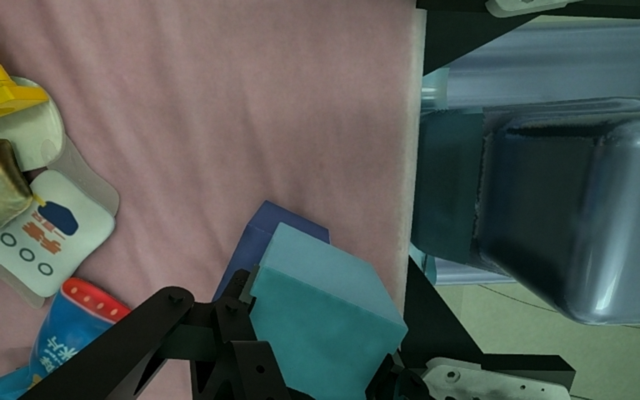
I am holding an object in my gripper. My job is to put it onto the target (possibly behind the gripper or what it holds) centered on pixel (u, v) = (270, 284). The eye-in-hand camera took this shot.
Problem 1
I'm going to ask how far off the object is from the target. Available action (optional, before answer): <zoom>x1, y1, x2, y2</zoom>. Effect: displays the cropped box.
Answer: <zoom>160, 100, 460, 400</zoom>
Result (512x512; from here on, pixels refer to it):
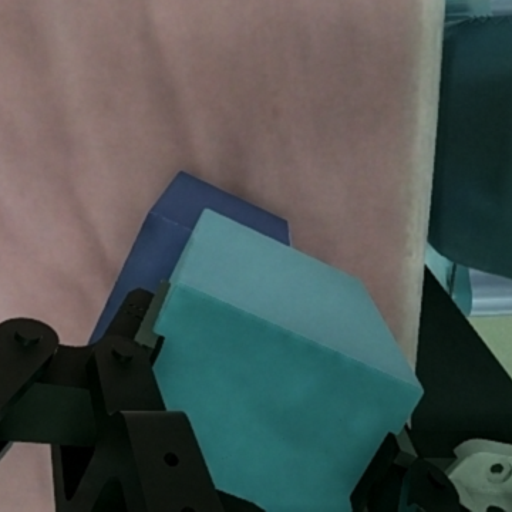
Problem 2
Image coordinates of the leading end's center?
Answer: (246, 317)
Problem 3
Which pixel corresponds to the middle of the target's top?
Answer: (188, 314)
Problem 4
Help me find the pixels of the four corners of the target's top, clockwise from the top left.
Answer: (148, 209), (297, 278), (224, 407), (83, 350)
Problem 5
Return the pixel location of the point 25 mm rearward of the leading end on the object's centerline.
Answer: (246, 352)
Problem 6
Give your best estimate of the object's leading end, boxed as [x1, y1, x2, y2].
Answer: [131, 206, 361, 418]
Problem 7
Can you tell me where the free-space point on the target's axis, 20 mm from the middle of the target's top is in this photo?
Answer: (179, 343)
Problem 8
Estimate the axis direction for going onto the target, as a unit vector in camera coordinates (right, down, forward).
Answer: [-0.01, -0.25, 0.97]
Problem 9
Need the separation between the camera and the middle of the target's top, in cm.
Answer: 20.6 cm
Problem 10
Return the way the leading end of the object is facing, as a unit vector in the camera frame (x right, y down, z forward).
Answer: [-0.05, -0.18, 0.98]
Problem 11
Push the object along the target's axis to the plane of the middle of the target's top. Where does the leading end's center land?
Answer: (247, 309)
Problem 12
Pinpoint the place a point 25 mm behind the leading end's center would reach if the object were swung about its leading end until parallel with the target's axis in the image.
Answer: (243, 356)
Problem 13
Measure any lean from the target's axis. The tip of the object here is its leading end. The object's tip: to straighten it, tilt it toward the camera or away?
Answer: Toward, by 4°.
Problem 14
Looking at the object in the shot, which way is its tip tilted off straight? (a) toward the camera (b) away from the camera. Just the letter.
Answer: b
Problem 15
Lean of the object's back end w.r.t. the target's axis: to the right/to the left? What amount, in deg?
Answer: 1° right
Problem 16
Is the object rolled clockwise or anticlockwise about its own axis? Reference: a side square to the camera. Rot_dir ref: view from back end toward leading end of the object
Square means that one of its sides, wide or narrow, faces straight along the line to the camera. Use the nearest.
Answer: Clockwise
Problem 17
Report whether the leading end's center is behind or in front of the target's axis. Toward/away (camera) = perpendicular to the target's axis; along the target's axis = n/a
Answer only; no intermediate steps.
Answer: In front
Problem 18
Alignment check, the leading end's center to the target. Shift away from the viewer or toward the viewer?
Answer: Away
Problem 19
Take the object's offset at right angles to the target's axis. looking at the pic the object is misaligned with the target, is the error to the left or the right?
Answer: to the right
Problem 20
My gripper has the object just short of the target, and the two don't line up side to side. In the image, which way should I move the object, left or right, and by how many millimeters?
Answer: Left, 24.1 mm
